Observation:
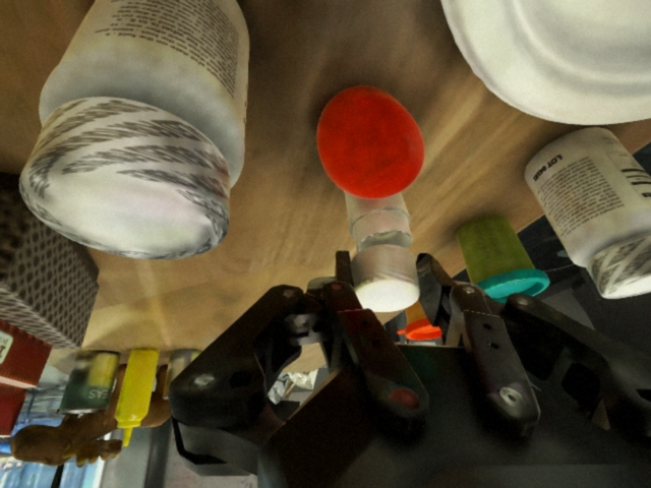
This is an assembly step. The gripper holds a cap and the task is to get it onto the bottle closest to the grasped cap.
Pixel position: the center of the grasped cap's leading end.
[382, 264]
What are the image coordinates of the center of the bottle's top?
[384, 246]
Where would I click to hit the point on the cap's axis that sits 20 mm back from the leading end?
[386, 298]
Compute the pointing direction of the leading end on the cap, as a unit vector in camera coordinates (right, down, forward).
[0.02, -0.78, 0.62]
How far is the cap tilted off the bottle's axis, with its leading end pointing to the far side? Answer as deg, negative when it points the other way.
+9
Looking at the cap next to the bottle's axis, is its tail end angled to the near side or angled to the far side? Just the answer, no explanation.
near side
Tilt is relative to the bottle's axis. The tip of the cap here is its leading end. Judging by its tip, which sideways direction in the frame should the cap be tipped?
Left
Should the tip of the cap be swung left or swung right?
It should be swung left.
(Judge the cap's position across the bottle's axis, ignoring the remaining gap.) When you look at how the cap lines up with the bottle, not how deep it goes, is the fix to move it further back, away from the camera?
No
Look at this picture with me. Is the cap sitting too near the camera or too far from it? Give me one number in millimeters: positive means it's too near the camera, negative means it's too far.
-2.8 mm
